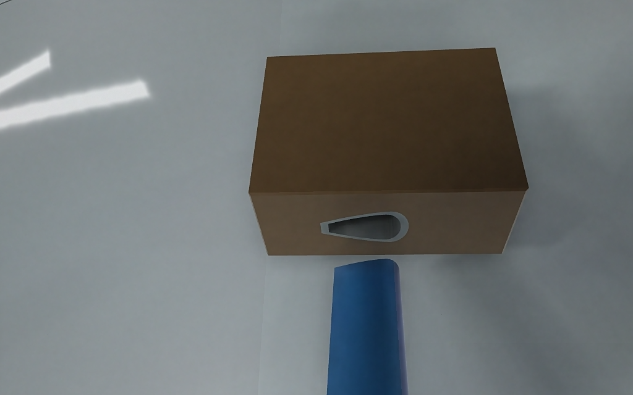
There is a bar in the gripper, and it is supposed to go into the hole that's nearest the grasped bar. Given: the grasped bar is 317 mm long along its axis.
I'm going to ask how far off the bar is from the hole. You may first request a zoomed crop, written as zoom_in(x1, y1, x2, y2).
zoom_in(220, 105, 510, 395)
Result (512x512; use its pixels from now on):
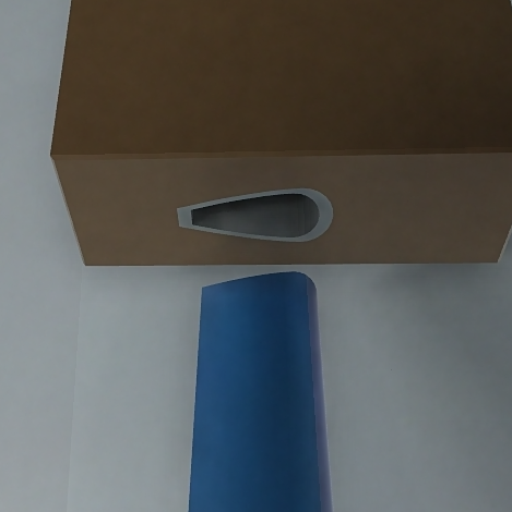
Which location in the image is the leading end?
(259, 295)
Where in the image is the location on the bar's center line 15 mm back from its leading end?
(260, 400)
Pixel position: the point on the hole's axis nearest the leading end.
(256, 288)
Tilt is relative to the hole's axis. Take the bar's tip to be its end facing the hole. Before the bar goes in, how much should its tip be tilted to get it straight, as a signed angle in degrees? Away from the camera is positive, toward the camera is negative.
-17°
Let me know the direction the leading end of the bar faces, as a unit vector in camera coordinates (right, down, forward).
[0.07, -0.60, 0.80]
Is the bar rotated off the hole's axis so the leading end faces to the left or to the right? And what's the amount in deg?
1° right
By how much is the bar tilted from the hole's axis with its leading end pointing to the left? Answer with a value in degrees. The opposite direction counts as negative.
-1
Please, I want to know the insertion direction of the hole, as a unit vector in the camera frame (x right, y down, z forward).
[0.04, -0.81, 0.58]
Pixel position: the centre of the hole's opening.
(255, 216)
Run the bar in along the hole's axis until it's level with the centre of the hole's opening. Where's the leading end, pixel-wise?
(258, 223)
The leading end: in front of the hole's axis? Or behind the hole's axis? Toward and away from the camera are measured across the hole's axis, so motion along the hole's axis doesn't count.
Behind
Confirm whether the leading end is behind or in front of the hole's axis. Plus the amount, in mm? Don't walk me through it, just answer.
2 mm behind
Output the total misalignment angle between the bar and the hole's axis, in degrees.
17
